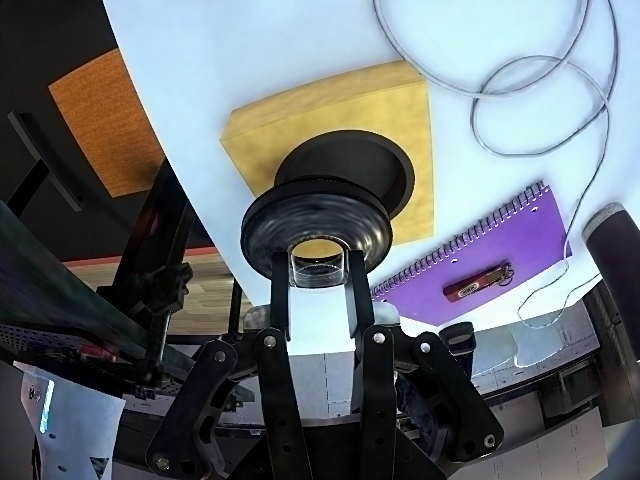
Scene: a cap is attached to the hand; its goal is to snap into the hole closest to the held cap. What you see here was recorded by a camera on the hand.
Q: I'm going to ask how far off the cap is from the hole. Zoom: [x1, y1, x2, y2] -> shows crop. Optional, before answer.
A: [120, 0, 500, 380]
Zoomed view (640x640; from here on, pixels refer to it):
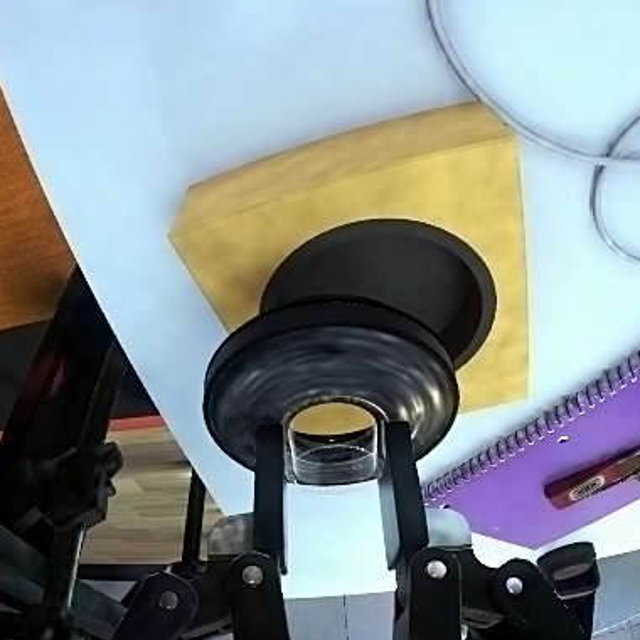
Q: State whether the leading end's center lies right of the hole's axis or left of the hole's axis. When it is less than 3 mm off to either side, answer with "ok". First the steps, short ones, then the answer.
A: Leading end at (329, 382), hole at (380, 322)
Gap along the axis ≈ 32.3 mm
Pushed straight in, it lands at (326, 315)
Its miss has a component of 52.7 px left
Scale that way ≈ 2.73 px/mm
Offset = 52.7 / 2.73 = 19.3 mm
Answer: Left
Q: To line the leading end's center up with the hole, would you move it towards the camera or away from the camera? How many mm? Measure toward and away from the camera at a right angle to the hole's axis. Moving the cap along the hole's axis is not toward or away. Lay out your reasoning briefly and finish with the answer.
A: Leading end at (329, 382), hole at (380, 322)
Gap along the axis ≈ 32.3 mm
Pushed straight in, it lands at (326, 315)
Its miss has a component of 13.8 px towards the camera
Scale that way ≈ 2.03 px/mm
Offset = 13.8 / 2.03 = 6.8 mm
Answer: 6.8 mm away
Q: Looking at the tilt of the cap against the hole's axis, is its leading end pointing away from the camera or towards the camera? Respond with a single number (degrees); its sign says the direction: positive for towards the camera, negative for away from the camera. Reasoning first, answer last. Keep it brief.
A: Leading end at (329, 382)
30 mm back along its center line: (334, 461)
If it were straight, that would be at (334, 463)
The difference has a component of 1.7 px towards the camera
At about 1.89 px/mm, that's 1.7 / 1.89 = 0.9 mm
Its tail end leans asin(0.9 / 30) = 2° that way, so its leading end points away from the camera
Answer: -2
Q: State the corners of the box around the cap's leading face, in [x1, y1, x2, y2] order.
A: [220, 294, 437, 445]
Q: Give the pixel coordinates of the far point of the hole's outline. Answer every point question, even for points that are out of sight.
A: (383, 390)
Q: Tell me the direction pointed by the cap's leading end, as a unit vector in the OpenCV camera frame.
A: [-0.05, -0.76, 0.64]
